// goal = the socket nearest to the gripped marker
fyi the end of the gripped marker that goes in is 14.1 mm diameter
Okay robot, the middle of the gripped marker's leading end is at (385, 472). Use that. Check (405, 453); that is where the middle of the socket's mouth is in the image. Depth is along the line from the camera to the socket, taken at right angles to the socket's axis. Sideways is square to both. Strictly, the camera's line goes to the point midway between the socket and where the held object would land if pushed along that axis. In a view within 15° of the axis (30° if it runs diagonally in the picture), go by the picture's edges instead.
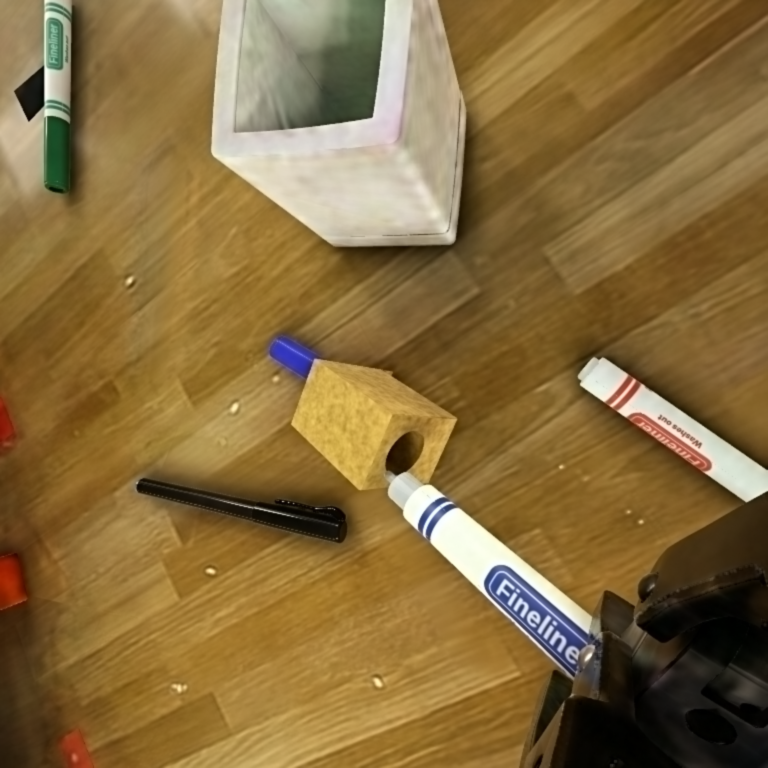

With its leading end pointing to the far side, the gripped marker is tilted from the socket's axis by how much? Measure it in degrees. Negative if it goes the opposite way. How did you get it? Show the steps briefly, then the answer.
If it were straight, the gripped marker would be seen about 56° from end-on
It's seen about 56° from end-on
Its back end leans 56 - 56 = 0°
So: 0
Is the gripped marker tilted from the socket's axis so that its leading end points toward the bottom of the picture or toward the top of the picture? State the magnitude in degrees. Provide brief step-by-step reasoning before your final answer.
Leading end at (385, 472)
50 mm back along its center line: (493, 569)
If it were straight, that would be at (495, 567)
The difference has a component of 2.1 px toward the bottom of the picture
At about 3.52 px/mm, that's 2.1 / 3.52 = 0.6 mm
Its back end leans asin(0.6 / 50) = 1° that way, so its leading end points toward the top of the picture
So: Up, 1°
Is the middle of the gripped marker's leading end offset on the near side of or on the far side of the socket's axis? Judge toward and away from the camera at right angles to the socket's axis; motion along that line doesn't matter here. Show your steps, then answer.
Leading end at (385, 472), socket at (405, 453)
Gap along the axis ≈ 1.5 mm
Pushed straight in, it lands at (383, 470)
Its miss has a component of 6.6 px to the near side
Scale that way ≈ 1.52 px/mm
Offset = 6.6 / 1.52 = 4.3 mm
So: Near side
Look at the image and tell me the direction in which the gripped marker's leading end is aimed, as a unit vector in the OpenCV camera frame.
[-0.62, -0.42, 0.66]
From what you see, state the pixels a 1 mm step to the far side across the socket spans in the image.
1.5
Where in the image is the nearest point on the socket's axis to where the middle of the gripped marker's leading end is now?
(408, 455)
